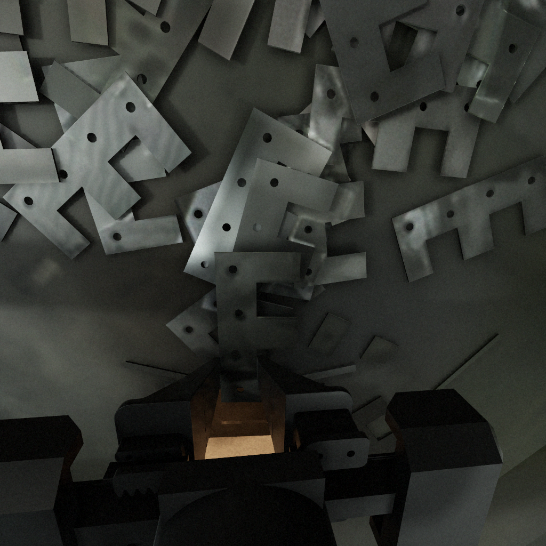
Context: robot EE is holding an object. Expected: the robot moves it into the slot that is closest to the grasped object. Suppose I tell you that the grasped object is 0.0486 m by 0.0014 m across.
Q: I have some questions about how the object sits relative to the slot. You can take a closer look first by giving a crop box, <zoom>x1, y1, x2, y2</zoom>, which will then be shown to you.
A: <zoom>150, 200, 430, 480</zoom>
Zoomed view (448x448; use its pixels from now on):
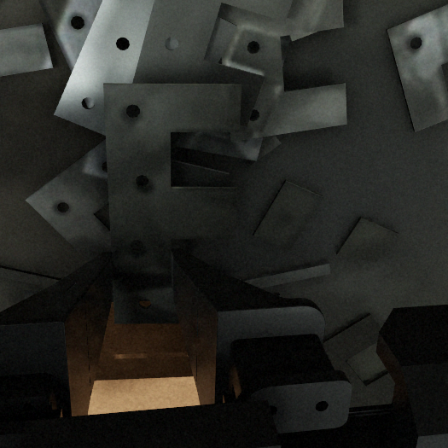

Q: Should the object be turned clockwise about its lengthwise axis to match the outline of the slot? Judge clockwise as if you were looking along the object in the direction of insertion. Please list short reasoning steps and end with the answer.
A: Across its leading end, its midline runs from (114, 322) to (231, 322)
Matched to the slot, that would run from (114, 325) to (231, 320)
So it's rolled about 3° clockwise
Answer: no

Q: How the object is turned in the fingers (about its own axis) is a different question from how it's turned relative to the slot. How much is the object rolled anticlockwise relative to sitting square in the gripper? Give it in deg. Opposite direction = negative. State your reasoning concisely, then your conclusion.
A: Across its leading end, its midline runs from (114, 322) to (231, 322)
Square in the fingers, that would run from (114, 326) to (230, 318)
So it's rolled about 6° clockwise
Answer: -6

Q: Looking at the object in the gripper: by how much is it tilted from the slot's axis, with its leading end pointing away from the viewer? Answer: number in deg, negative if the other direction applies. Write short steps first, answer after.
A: If it were straight, the object would be seen about 48° from end-on
It's seen about 49° from end-on
Its rear end leans 49 - 48 = 1° away from the viewer, so its leading end points toward the viewer
Answer: -1

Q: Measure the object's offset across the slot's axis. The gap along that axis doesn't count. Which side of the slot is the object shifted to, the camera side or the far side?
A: The far side, 5.5 mm.

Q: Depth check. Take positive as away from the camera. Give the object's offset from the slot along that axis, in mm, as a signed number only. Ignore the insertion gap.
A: +5.5

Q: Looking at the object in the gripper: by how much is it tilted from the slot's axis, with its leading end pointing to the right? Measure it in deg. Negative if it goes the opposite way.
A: 1

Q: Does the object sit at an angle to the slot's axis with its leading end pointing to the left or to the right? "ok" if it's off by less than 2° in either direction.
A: ok

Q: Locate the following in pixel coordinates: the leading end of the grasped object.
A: (173, 322)

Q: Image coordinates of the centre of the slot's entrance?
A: (173, 354)

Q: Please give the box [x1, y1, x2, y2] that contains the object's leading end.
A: [114, 321, 231, 323]

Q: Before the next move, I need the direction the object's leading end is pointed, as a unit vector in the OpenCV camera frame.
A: [-0.01, 0.95, 0.30]

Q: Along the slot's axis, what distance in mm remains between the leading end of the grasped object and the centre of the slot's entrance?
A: 11.5 mm

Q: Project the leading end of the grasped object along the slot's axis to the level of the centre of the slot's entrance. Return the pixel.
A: (173, 344)
